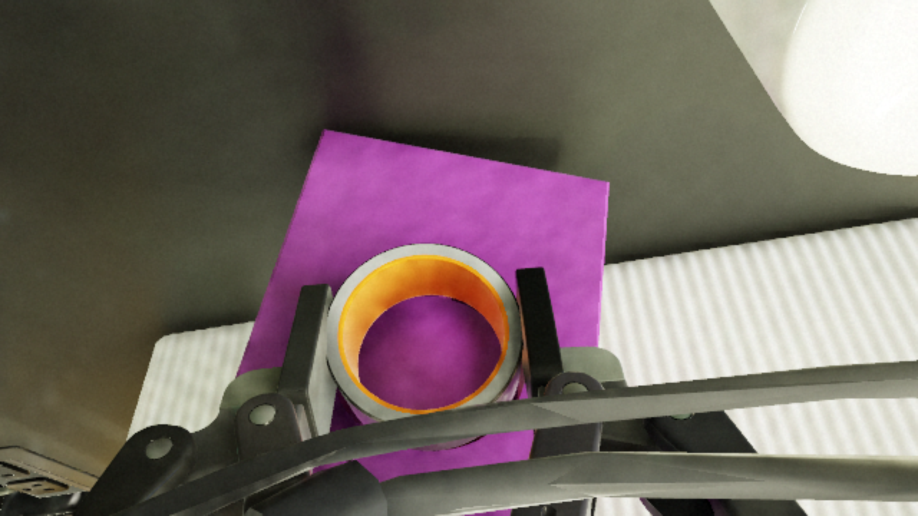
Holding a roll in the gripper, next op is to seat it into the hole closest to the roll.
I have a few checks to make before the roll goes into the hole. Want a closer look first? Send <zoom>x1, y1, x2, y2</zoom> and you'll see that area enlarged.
<zoom>290, 176, 630, 516</zoom>
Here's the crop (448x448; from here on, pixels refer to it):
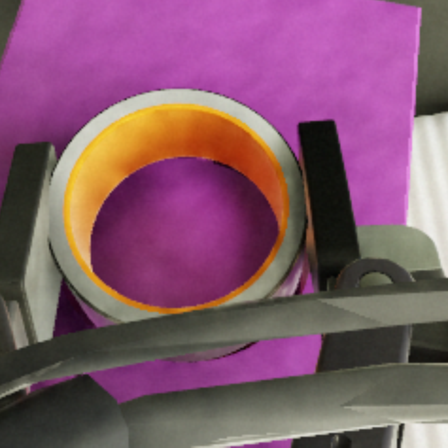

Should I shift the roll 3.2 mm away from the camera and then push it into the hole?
No. Tilt the roll's back end 5° right and 7° away from the camera, pivoting on its leading end. Then make that move, and slide it straight in.
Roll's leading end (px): [185, 244]
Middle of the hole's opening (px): [183, 236]
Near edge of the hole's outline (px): [165, 363]
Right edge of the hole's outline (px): [312, 254]
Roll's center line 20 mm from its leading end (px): [181, 209]
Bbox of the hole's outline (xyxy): [52, 127, 312, 361]
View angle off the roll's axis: 18°
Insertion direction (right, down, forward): [-0.09, 0.53, 0.84]
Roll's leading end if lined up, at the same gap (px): [184, 229]
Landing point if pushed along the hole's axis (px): [184, 251]
